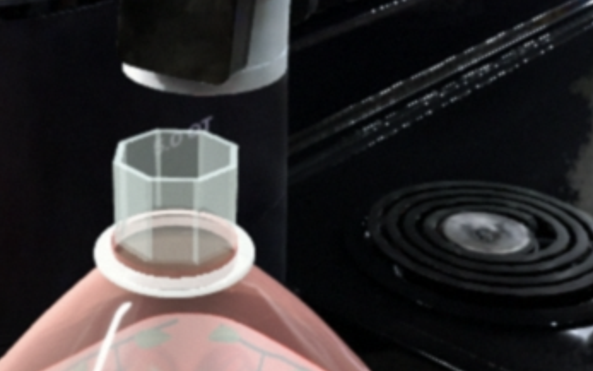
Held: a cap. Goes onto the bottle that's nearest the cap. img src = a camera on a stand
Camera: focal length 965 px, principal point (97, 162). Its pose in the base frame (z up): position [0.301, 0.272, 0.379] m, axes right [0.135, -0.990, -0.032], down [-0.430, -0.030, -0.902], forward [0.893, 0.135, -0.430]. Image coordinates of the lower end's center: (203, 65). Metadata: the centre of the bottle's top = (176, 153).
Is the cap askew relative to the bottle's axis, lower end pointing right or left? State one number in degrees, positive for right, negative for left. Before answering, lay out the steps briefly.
Lower end at (203, 65)
10 mm back along its center line: (205, 13)
If it were straight, that would be at (204, 13)
The difference has a component of 0.7 px right
At about 5.52 px/mm, that's 0.7 / 5.52 = 0.1 mm
Its rear end leans asin(0.1 / 10) = 1° that way, so its lower end points left
=> -1
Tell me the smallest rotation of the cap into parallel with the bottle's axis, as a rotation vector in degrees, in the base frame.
[-1, 0, 0]
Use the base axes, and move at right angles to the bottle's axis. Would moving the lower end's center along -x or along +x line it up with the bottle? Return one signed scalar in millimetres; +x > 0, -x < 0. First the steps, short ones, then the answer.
Move right ≈ -4.9 mm, along [0.04, -1.00, 0.00]
Move farther from the camera ≈ -1.9 mm, along [1.00, 0.04, 0.00]
x: -4.9 × 0.04 + -1.9 × 1.0 = -2.1 mm
=> -2.1
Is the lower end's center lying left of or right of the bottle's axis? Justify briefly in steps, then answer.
Lower end at (203, 65), bottle at (176, 153)
Gap along the axis ≈ 17.3 mm
Pushed straight on, it lands at (202, 149)
Its miss has a component of 25.5 px right
Scale that way ≈ 5.18 px/mm
Offset = 25.5 / 5.18 = 4.9 mm
=> Right
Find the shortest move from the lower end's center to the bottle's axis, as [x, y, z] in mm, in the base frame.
[-2.1, 4.8, 0.0]
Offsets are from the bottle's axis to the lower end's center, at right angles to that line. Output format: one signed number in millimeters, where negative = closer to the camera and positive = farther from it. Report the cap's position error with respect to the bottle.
1.9
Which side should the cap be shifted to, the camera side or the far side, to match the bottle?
The camera side, 1.9 mm.
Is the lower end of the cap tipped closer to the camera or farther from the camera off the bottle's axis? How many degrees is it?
0 degrees
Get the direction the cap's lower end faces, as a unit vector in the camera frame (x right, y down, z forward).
[0.02, 0.90, 0.44]
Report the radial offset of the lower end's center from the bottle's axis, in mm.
5.3
